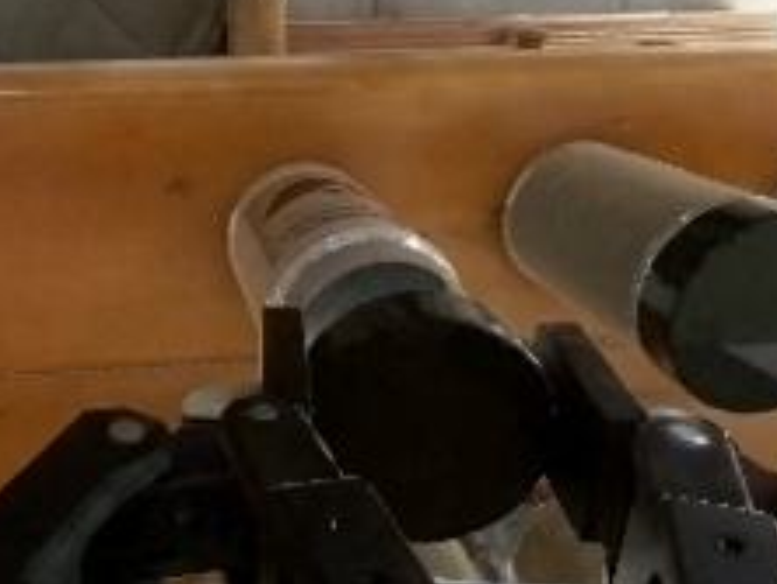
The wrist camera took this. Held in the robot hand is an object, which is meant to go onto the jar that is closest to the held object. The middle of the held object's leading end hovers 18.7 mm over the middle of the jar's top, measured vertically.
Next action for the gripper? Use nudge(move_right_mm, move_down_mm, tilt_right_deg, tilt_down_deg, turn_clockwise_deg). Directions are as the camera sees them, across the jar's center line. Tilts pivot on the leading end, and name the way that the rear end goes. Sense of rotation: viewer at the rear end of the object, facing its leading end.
nudge(-0.6, -2.1, 8, -4, 0)
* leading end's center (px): (413, 402)
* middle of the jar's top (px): (383, 352)
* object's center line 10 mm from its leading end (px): (422, 431)
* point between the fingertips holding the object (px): (410, 360)
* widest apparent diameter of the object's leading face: 250 px
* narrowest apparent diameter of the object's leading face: 212 px
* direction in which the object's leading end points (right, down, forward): [0.05, -0.40, 0.91]
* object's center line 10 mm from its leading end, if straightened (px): (431, 427)
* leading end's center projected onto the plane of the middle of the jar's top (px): (385, 361)
